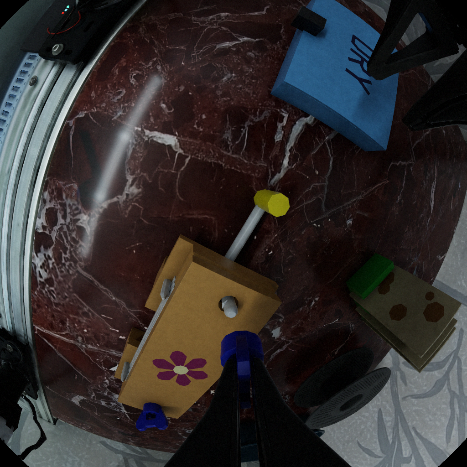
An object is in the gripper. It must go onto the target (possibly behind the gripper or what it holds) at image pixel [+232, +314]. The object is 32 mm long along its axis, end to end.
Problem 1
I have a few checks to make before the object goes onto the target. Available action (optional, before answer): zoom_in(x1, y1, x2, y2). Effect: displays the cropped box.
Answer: zoom_in(180, 290, 300, 410)
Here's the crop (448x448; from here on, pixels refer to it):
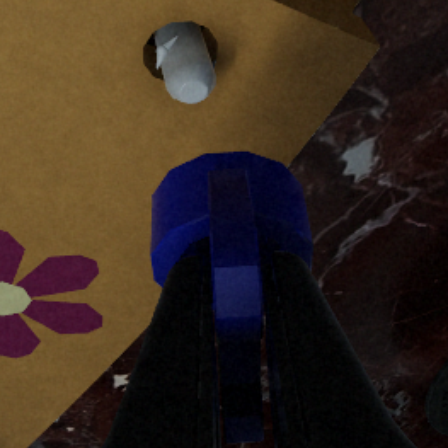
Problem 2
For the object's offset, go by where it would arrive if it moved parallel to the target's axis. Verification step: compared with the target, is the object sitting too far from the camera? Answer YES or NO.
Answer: NO
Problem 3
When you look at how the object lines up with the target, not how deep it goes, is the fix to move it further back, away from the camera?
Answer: Yes
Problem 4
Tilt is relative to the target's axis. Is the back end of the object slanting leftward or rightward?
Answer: It slants leftward.
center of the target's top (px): (194, 92)
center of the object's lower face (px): (227, 202)
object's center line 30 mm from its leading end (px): (241, 375)
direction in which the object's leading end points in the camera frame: [-0.02, -0.28, 0.96]
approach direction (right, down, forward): [-0.17, -0.27, 0.95]
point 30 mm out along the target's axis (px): (228, 209)
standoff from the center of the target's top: 32.1 mm
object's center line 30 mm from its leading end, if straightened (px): (279, 369)
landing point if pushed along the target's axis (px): (190, 75)
